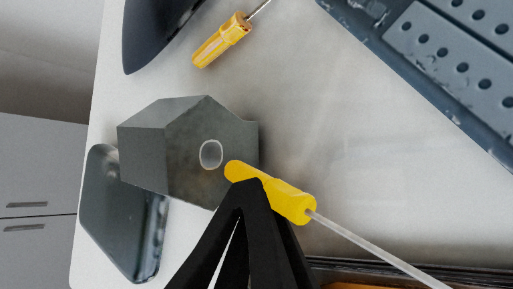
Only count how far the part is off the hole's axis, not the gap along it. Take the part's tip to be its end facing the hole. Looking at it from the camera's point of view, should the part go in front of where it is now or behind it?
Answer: front
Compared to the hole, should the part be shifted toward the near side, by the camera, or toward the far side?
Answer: Toward the near side, 8.7 mm.
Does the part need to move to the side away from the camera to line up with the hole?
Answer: No
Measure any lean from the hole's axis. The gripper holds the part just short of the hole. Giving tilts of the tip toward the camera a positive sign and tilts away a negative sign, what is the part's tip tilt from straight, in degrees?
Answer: -4°
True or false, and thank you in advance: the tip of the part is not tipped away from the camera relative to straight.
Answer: False
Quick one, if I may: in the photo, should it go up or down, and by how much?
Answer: Up, 5.6 mm
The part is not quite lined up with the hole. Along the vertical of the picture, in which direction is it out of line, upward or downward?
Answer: Downward
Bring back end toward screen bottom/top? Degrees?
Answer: Toward screen top, 13°
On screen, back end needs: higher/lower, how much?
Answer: Higher, 13°
